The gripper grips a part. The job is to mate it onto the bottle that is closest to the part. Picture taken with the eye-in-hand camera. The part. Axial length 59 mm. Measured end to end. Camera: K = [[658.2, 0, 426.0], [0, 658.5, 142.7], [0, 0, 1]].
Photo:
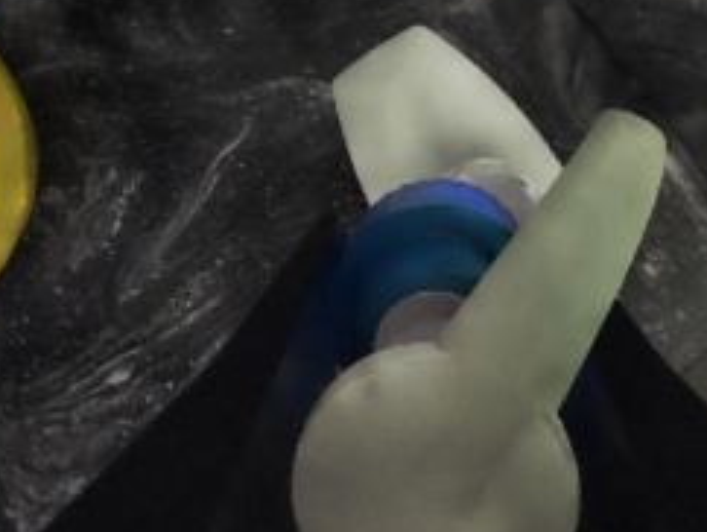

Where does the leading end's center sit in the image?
[438, 268]
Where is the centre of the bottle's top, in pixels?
[490, 223]
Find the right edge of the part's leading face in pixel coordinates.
[531, 268]
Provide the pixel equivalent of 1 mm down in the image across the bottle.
4.6
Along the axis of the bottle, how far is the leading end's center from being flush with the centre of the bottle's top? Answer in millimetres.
Unclear from nearly end-on: about 25 to 40 mm. A side view would settle it.
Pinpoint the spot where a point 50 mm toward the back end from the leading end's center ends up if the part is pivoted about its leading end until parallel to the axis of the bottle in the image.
[474, 403]
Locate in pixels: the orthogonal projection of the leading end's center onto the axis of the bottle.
[519, 259]
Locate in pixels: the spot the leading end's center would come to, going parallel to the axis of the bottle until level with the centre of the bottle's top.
[428, 230]
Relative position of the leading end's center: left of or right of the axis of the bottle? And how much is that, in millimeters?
left, 14 mm
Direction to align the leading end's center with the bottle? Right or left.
right
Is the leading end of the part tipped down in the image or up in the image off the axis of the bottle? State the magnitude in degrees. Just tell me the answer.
up, 3 degrees
